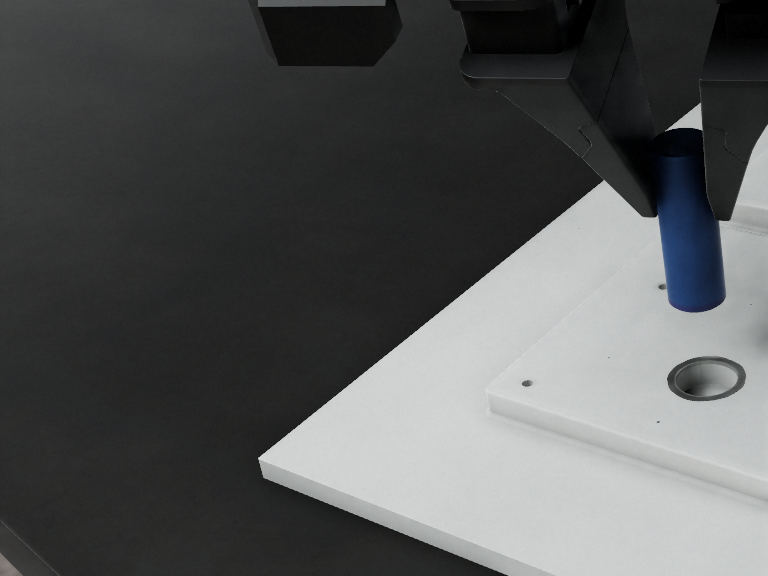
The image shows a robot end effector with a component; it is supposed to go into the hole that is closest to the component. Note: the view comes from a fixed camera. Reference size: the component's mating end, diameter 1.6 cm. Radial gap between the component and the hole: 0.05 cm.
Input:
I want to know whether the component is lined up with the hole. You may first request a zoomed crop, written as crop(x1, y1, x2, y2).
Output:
crop(318, 10, 768, 460)
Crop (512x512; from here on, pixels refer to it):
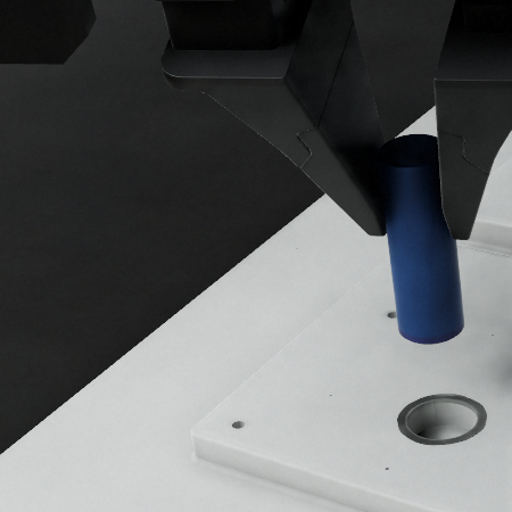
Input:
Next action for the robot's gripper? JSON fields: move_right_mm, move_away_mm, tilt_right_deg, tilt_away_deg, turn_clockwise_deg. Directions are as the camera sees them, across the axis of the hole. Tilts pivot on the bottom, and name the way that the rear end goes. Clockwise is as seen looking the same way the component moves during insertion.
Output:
{"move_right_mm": 0.5, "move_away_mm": -7.6, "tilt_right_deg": 0, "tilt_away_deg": 1, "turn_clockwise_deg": 0}
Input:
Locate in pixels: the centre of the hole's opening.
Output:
(442, 419)
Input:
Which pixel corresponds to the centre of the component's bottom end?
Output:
(431, 327)
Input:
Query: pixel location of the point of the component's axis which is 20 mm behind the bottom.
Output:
(424, 257)
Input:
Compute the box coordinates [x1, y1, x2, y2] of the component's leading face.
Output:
[398, 309, 464, 345]
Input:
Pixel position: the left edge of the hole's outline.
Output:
(406, 422)
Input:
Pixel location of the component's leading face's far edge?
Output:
(429, 309)
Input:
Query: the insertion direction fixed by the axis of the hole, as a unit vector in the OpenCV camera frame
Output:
[0.17, 0.85, 0.50]
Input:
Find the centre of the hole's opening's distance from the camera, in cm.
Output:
47.5 cm
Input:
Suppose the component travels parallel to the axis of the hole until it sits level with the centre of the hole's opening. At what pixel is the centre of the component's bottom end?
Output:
(438, 402)
